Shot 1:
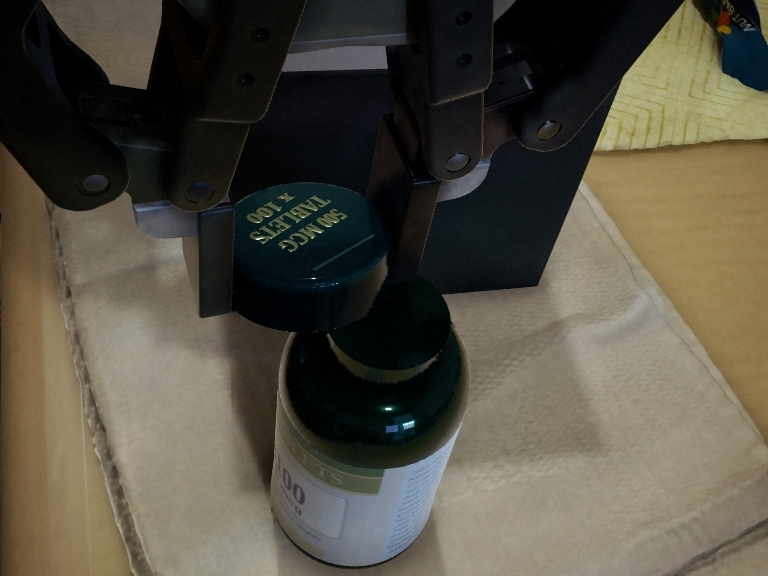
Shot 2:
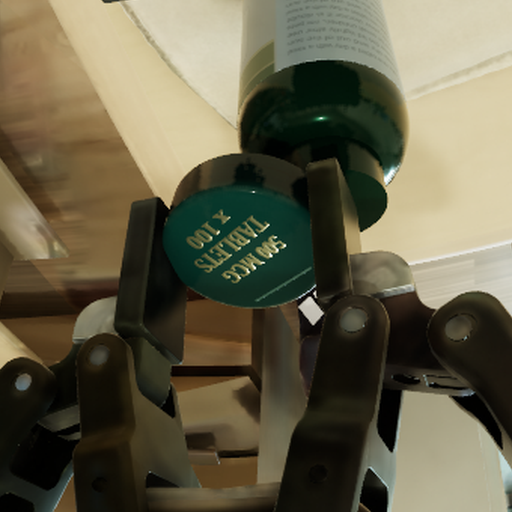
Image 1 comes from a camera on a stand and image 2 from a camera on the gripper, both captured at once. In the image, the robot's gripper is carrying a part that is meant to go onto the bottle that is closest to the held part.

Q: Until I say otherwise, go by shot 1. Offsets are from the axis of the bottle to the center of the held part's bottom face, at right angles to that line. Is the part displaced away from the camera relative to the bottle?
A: Yes
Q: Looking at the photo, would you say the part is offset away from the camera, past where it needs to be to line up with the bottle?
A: Yes
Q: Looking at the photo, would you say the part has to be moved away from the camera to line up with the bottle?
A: No
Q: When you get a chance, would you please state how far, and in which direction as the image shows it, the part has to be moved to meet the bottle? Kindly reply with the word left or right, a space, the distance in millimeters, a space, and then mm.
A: right 20.5 mm
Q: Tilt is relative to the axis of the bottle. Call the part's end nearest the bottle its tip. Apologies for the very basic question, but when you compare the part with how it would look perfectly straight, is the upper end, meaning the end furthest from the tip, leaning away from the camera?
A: Yes
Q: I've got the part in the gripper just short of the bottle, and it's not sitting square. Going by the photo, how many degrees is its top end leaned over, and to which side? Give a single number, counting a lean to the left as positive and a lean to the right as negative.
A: 6°
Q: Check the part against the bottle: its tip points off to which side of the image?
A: Right
